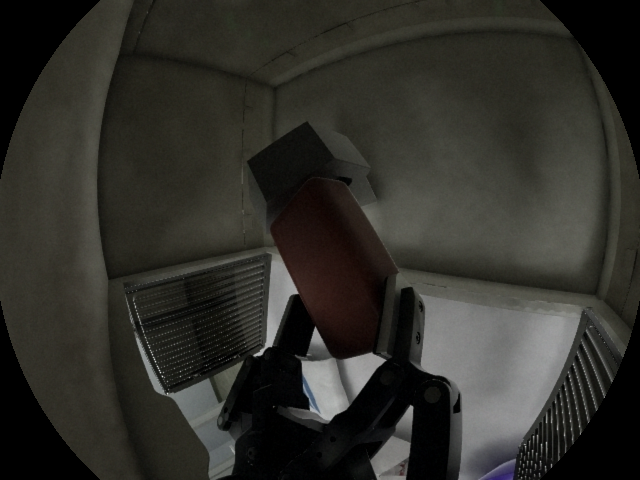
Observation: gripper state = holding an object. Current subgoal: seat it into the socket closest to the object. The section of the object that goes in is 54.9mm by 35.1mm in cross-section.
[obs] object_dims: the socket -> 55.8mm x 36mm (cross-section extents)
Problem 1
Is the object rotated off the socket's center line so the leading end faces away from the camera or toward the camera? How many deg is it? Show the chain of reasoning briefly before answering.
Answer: If it were straight, the object would be seen about 66° from end-on
It's seen about 63° from end-on
Its tail end leans 66 - 63 = 3° toward the camera, so its leading end points away from the camera
So: 3° away
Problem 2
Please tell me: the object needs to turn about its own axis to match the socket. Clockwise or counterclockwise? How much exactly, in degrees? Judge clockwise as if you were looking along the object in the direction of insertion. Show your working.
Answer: Across its leading end, its midline runs from (284, 222) to (325, 177)
Matched to the socket, that would run from (284, 222) to (326, 177)
So it's rolled about 1° counterclockwise
So: 1° clockwise
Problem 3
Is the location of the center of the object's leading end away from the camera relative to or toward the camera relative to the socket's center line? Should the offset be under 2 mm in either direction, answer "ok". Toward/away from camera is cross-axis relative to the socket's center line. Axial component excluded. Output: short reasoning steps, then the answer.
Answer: Leading end at (303, 201), socket at (317, 201)
Gap along the axis ≈ 2.8 mm
Pushed straight in, it lands at (301, 198)
Its miss has a component of 11.1 px toward the camera
Scale that way ≈ 0.57 px/mm
Offset = 11.1 / 0.57 = 19.5 mm
So: Toward
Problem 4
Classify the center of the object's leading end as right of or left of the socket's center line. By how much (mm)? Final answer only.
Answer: 8.9 mm left
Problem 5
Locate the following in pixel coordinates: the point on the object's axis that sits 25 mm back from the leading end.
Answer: (320, 233)
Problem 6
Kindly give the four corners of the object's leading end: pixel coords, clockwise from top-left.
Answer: (309, 174), (339, 179), (298, 221), (268, 223)
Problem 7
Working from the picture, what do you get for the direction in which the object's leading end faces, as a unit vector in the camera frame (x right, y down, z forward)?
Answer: [-0.45, -0.85, 0.28]
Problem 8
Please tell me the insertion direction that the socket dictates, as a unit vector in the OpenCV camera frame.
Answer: [-0.48, -0.85, 0.23]
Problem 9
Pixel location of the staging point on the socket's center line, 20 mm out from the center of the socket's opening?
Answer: (331, 223)
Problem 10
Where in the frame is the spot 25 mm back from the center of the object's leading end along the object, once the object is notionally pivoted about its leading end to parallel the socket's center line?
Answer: (321, 233)
